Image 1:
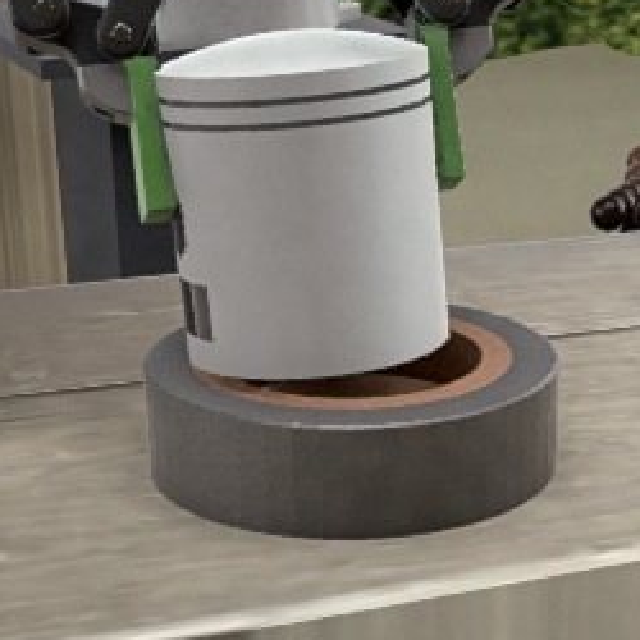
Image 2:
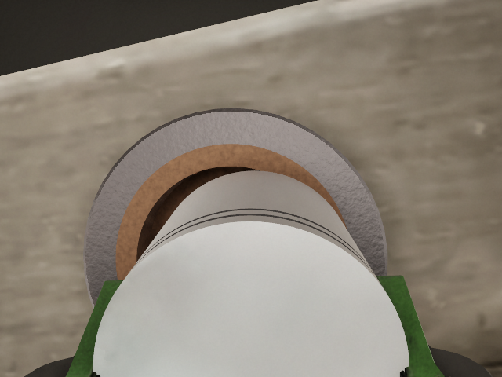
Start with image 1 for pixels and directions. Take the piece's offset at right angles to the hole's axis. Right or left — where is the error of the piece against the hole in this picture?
Left

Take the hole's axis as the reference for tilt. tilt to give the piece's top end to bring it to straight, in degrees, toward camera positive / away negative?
+4°

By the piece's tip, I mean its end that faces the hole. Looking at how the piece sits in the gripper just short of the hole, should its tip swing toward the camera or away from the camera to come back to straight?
Its tip should swing 4° away from the camera.

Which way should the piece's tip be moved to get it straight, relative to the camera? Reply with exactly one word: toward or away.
away

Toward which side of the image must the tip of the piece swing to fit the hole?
Left

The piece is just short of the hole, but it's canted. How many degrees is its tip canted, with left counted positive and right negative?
-4°

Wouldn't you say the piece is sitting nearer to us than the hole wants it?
Yes

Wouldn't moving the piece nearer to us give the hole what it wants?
No

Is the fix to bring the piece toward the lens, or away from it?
Away from the lens, 0.7 mm.
